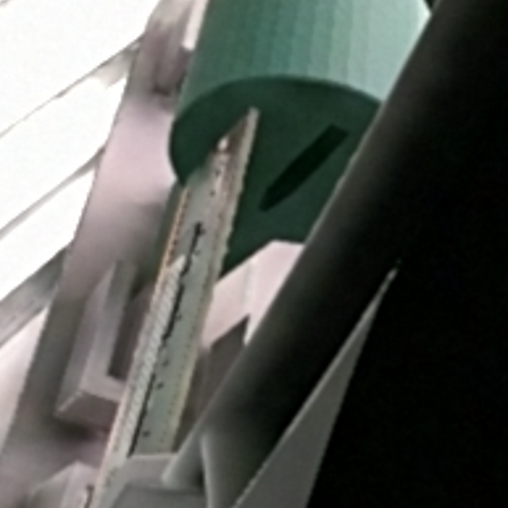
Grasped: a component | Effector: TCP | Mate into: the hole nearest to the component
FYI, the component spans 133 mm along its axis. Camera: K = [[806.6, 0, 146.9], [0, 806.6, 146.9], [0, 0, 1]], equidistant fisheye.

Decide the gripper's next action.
Tilt the component's tail end 5.6° toward the viewer, pivoting on its leading end. Shift the component 15.8 mm to the right and 6.4 mm away from the viewer. Then push it straight in.
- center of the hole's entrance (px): (298, 172)
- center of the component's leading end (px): (220, 146)
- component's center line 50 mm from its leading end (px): (150, 395)
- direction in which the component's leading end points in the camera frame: [0.27, -0.81, 0.52]
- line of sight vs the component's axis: 57.3°
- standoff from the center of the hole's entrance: 2.4 mm
